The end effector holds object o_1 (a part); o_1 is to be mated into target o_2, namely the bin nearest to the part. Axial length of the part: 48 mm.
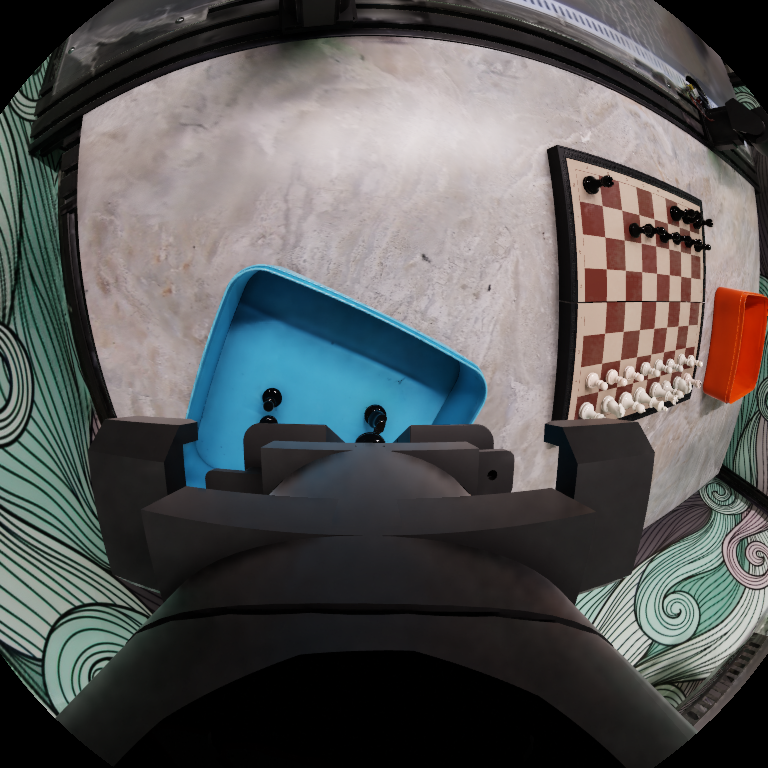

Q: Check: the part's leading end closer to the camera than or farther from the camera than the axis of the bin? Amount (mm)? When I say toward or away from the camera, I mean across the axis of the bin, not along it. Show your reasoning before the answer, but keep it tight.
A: Leading end at (370,446), bin at (318,448)
Gap along the axis ≈ 11.3 mm
Pushed straight in, it lands at (368,438)
Its miss has a component of 5.4 px closer to the camera
Scale that way ≈ 1.35 px/mm
Offset = 5.4 / 1.35 = 4.0 mm
=> closer, 4.0 mm
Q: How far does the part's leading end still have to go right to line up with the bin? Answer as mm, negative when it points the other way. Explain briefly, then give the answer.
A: Leading end at (370,446), bin at (318,448)
Gap along the axis ≈ 11.3 mm
Pushed straight in, it lands at (368,438)
Its miss has a component of 50.0 px right
Scale that way ≈ 1.55 px/mm
Offset = 50.0 / 1.55 = 32.3 mm
=> -32.3
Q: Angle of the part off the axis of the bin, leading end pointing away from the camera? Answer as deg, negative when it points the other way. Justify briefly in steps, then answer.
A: If it were straight, the part would be seen about 31° from end-on
It's seen about 20° from end-on
Its rear end leans 31 - 20 = 11° closer to the camera, so its leading end points farther from the camera
=> 11
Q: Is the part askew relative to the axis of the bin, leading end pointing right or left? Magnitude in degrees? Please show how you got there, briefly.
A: Leading end at (370,446)
10 mm back along its center line: (370,452)
If it were straight, that would be at (372,455)
The difference has a component of 2.1 px left
At about 1.7 px/mm, that's 2.1 / 1.7 = 1.2 mm
Its rear end leans asin(1.2 / 10) = 7° that way, so its leading end points right
=> right, 7 degrees
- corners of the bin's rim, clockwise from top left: (240,256), (497,379), (378,563), (172,497)
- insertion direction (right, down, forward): [-0.16, -0.32, 0.93]
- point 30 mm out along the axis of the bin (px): (318,474)
